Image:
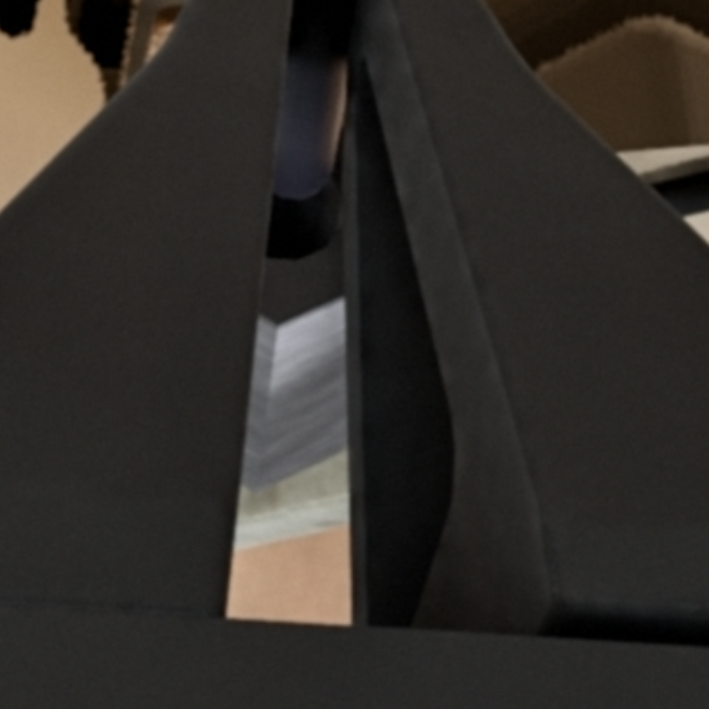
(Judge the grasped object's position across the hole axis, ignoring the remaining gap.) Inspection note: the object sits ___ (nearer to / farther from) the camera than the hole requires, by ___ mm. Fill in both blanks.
Farther from, 1.8 mm
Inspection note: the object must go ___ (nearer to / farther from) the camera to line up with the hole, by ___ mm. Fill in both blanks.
Nearer to, 1.8 mm
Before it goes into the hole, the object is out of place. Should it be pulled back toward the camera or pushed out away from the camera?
Pulled back
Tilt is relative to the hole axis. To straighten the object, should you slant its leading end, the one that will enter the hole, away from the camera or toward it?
away
